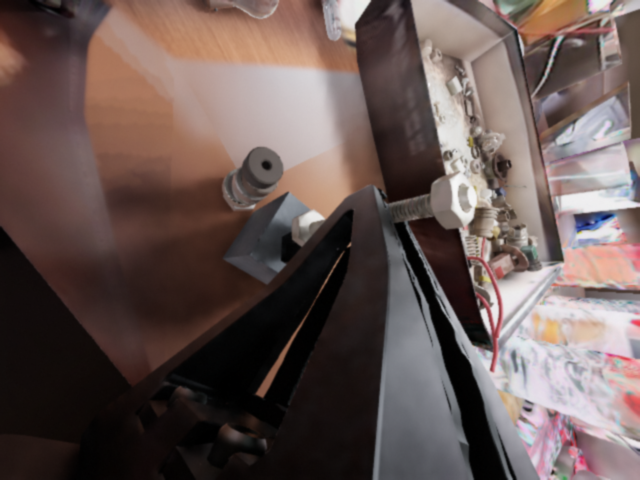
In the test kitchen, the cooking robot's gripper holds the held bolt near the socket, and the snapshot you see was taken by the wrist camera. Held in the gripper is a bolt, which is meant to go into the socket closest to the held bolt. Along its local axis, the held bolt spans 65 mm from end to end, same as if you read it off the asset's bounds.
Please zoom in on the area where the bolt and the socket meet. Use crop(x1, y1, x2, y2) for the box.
crop(240, 100, 450, 310)
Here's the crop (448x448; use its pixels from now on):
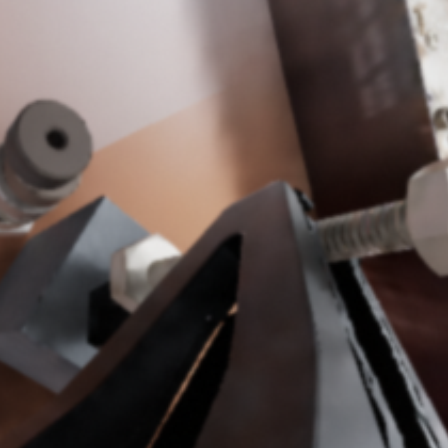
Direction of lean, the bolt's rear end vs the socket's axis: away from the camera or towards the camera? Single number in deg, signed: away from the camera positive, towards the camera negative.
3
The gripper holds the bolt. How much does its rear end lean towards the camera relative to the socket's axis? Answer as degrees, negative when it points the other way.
-3
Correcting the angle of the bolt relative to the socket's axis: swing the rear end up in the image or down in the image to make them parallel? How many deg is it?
1° up
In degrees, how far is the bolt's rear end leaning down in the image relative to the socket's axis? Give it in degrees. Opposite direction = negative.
1
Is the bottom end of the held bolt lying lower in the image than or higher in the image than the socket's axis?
Higher
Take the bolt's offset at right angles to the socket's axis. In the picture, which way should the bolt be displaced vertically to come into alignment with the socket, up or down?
Down
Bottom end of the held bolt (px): (141, 279)
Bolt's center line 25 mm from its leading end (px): (224, 261)
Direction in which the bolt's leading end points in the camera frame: [-0.60, 0.08, 0.80]
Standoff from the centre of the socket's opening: 8.4 mm
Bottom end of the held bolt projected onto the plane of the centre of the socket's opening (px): (121, 283)
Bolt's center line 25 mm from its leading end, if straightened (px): (217, 260)
